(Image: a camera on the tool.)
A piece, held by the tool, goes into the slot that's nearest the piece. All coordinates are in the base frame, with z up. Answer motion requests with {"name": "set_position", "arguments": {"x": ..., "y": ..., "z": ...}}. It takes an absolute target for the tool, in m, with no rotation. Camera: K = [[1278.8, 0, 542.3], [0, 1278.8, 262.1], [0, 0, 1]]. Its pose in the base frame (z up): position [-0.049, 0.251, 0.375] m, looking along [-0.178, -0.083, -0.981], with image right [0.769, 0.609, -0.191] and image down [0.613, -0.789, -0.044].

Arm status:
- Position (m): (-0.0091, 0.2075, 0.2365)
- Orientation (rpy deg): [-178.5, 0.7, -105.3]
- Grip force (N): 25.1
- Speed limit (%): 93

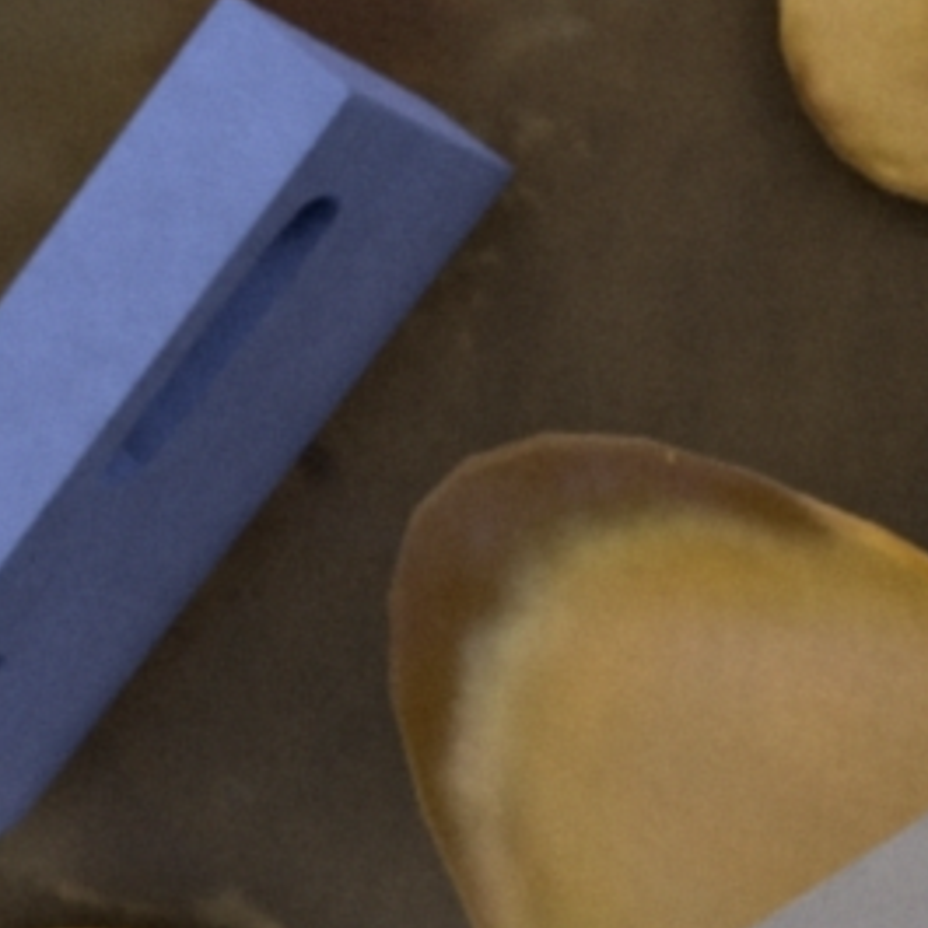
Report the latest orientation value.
[-178.5, 0.7, -105.3]
